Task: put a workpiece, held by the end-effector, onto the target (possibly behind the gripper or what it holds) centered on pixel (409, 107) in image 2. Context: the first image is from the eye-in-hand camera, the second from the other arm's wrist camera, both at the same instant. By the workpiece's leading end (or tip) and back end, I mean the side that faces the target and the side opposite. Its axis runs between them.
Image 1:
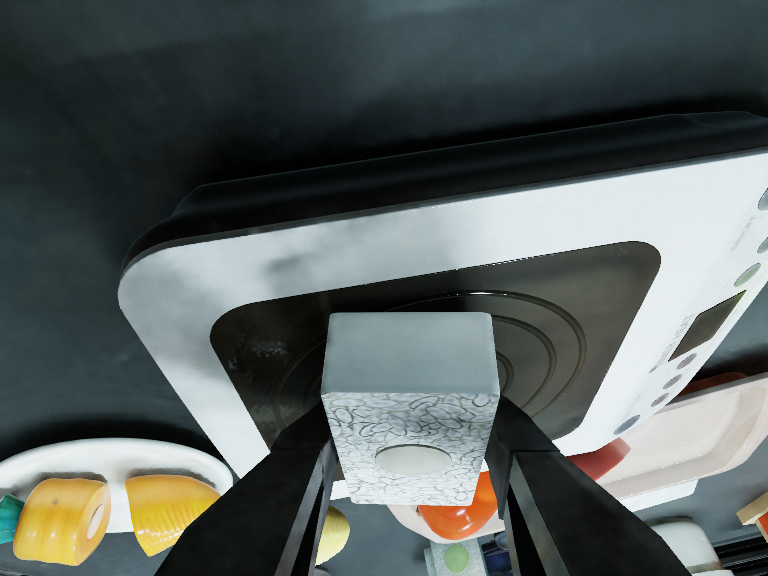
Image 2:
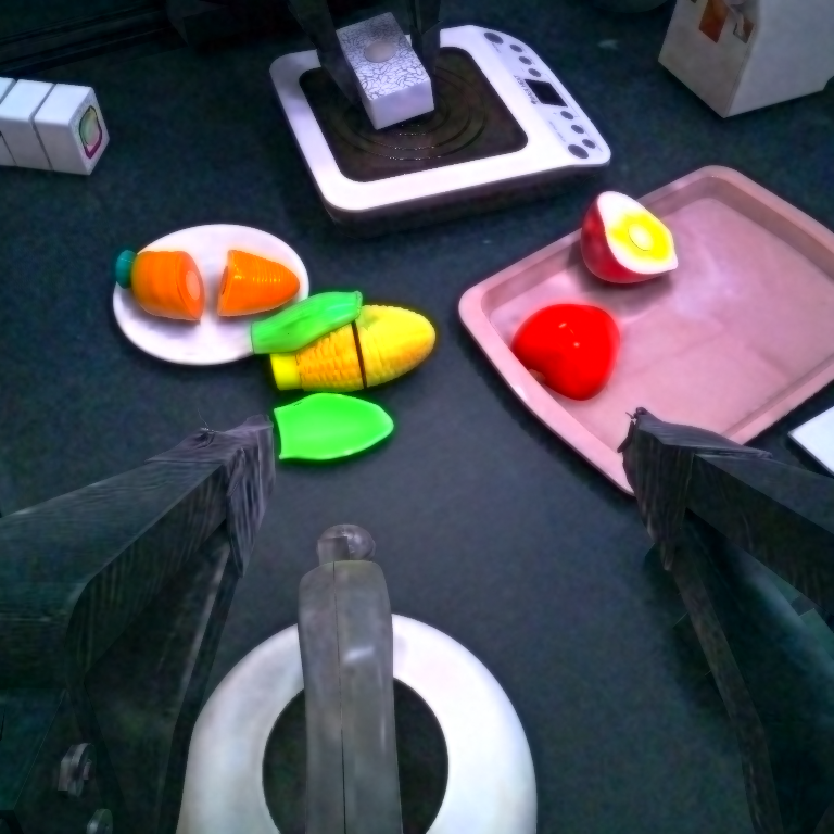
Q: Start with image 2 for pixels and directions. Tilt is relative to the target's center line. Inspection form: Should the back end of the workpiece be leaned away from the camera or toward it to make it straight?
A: The back end should be leaned 5° away from the camera.

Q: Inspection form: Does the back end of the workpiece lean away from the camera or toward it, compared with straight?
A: The back end leans 5° toward the camera.

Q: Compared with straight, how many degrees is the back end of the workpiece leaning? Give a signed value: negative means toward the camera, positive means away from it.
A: -5°

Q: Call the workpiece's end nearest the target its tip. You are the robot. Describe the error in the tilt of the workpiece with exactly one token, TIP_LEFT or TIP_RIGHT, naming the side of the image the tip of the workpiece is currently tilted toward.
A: TIP_RIGHT

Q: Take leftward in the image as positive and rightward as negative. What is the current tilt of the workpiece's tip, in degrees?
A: -10°

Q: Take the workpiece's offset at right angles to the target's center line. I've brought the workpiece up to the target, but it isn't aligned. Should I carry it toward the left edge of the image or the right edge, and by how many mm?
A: The right edge, 14 mm

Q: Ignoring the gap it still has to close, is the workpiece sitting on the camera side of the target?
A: No
